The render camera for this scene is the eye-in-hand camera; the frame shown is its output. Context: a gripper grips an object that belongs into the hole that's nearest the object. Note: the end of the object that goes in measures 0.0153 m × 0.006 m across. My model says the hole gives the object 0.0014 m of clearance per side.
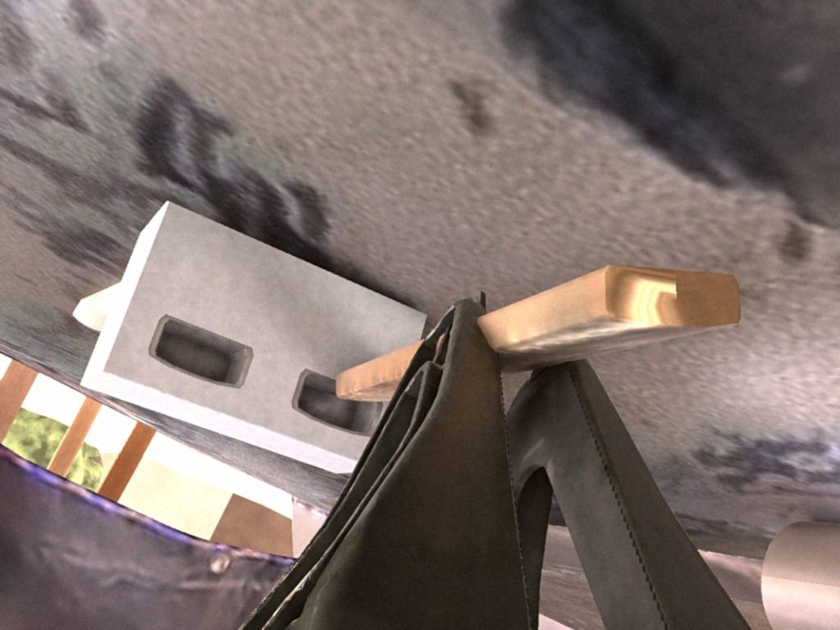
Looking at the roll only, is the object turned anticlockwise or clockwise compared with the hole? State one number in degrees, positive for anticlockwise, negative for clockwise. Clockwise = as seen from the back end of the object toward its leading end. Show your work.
Across its leading end, its midline runs from [368, 401] to [369, 374]
Matched to the hole, that would run from [364, 400] to [372, 375]
So it's rolled about 18° anticlockwise
=> 18

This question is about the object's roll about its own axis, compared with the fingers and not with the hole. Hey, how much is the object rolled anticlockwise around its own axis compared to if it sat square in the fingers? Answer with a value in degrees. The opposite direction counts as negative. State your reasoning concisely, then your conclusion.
Across its leading end, its midline runs from [368, 401] to [369, 374]
Square in the fingers, that would run from [363, 400] to [374, 375]
So it's rolled about 23° anticlockwise
=> 23

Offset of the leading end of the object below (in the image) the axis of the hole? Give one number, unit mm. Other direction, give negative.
-2.2

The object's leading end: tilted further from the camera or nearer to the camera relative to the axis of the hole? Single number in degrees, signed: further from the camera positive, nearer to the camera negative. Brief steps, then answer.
Leading end at [368, 387]
50 mm back along its center line: [452, 363]
If it were straight, that would be at [491, 358]
The difference has a component of 36.7 px nearer to the camera
At about 4.92 px/mm, that's 36.7 / 4.92 = 7.5 mm
Its back end leans asin(7.5 / 50) = 9° that way, so its leading end points further from the camera
=> 9

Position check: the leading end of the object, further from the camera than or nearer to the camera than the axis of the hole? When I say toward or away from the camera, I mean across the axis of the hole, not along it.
Further
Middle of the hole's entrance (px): [337, 405]
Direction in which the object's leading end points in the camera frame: [-0.34, 0.16, 0.93]
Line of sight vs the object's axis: 17°
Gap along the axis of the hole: 1.6 mm
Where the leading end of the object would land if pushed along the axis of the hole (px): [365, 388]
